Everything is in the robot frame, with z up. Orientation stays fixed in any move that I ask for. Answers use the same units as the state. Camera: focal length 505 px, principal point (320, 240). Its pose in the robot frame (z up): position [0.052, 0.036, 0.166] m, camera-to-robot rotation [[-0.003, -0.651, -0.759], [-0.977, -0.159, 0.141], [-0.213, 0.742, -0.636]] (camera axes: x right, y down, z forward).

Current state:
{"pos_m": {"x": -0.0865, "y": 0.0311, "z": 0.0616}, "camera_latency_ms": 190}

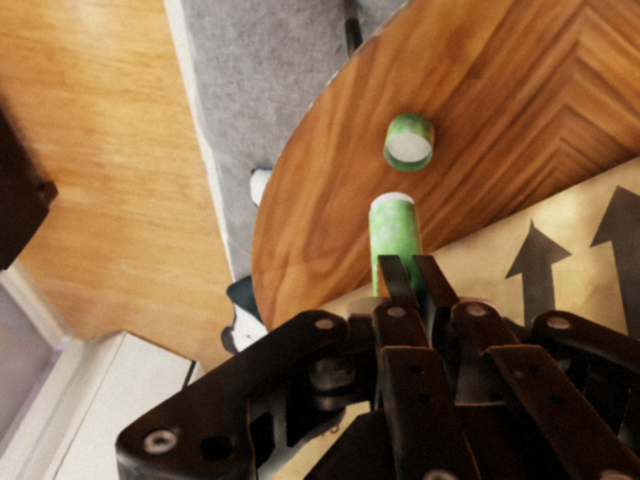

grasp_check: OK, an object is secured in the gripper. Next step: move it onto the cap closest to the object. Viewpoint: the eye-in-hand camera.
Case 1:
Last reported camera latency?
190 ms
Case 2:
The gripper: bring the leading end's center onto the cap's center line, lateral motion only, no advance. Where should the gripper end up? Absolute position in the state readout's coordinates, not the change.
{"x": -0.0742, "y": 0.0283, "z": 0.0616}
